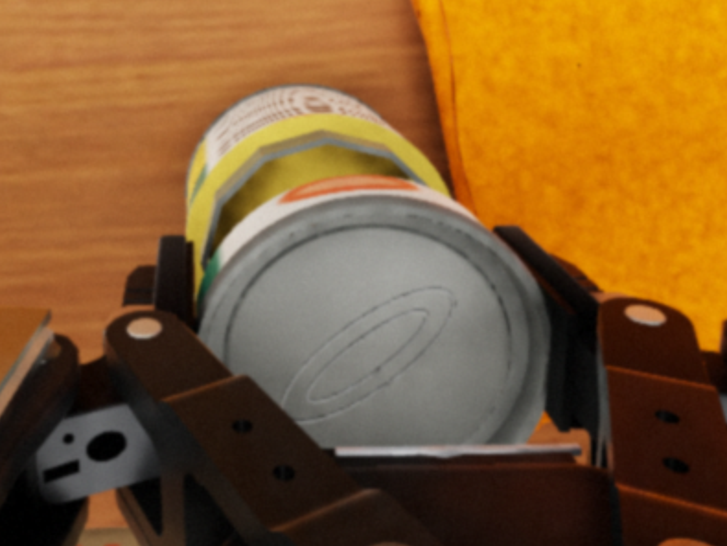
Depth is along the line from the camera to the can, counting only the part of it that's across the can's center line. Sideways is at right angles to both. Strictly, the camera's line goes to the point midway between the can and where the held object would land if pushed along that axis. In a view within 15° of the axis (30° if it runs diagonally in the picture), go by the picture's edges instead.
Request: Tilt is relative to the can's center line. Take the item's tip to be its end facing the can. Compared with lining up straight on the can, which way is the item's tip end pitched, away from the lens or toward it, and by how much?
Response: Toward the lens, 4°

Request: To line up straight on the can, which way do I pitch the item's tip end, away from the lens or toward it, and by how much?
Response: Away from the lens, 4°

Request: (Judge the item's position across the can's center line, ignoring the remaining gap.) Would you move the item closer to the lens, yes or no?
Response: Yes

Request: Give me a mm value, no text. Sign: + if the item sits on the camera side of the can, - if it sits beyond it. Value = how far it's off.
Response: -5.1

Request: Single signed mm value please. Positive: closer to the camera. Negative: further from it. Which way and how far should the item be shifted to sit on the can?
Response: 5.1
